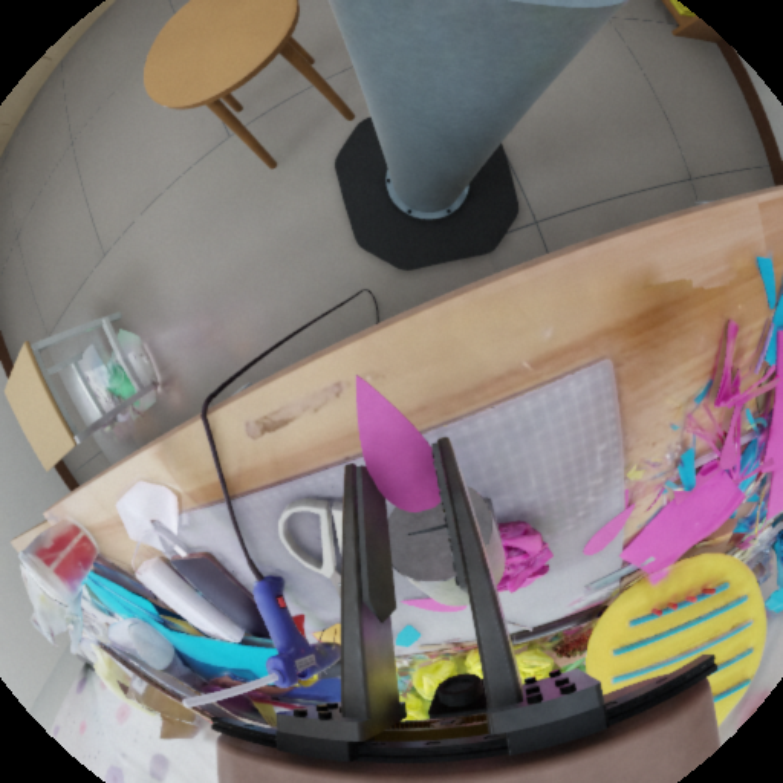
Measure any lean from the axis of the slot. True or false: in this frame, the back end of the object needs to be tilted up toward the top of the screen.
False
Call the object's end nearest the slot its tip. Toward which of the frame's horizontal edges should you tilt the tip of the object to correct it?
Toward the top edge
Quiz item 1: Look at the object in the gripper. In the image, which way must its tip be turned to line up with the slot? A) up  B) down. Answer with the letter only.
A
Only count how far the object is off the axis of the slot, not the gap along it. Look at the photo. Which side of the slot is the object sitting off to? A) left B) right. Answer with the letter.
B
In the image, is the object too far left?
No
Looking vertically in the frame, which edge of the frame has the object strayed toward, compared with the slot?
The bottom edge
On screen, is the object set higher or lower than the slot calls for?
lower
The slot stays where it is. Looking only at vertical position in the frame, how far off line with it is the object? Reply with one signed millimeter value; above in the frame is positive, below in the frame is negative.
-1.8 mm
